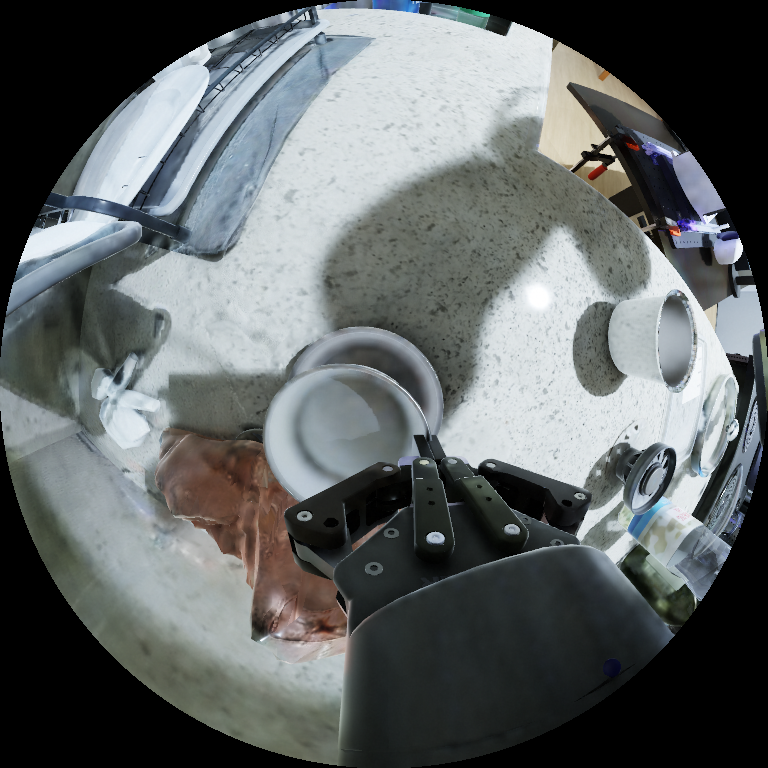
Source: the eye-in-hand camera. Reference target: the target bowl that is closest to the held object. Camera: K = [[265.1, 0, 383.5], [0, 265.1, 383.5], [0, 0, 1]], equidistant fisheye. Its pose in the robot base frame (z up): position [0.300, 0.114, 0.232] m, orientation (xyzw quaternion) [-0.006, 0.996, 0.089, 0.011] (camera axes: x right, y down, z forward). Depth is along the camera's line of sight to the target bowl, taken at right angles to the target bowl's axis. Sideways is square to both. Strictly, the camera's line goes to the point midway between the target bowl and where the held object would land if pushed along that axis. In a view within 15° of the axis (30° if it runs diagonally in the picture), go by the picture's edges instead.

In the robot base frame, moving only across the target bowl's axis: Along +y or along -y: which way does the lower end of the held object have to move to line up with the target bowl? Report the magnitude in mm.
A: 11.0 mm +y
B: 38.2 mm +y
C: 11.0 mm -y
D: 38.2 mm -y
C
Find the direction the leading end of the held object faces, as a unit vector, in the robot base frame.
[-0.01, -0.03, -1.00]
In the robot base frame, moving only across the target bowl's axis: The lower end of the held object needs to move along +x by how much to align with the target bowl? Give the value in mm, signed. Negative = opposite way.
-5.5
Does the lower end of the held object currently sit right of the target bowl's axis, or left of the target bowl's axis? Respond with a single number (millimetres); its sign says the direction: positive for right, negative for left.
-1.1
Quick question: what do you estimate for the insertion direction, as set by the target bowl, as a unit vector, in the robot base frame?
[0.00, 0.00, -1.00]
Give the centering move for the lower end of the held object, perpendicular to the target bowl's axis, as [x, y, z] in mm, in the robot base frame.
[-5.5, -11.0, 0.0]
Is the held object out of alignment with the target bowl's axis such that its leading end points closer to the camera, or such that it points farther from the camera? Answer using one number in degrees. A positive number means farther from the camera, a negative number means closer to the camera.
-2
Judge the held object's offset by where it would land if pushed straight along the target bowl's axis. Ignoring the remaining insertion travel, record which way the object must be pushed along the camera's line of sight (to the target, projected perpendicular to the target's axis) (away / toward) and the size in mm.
Toward, 12.3 mm
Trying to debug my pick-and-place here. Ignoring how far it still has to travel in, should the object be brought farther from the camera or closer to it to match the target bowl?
Closer
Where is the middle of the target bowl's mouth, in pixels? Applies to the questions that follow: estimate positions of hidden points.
[361, 410]
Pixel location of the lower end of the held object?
[352, 428]
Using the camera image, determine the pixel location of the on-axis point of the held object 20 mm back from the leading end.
[348, 438]
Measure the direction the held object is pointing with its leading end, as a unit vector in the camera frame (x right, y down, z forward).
[0.03, -0.20, 0.98]
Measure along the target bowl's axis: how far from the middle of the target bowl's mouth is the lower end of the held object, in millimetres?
Can't tell exactly at this size: about 0 to 20 mm. A closer look would help.
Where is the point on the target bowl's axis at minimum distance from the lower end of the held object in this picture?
[359, 415]
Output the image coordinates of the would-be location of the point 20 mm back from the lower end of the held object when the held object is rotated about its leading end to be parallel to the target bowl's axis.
[348, 438]
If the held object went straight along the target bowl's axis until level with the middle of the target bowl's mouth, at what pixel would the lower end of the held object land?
[354, 423]
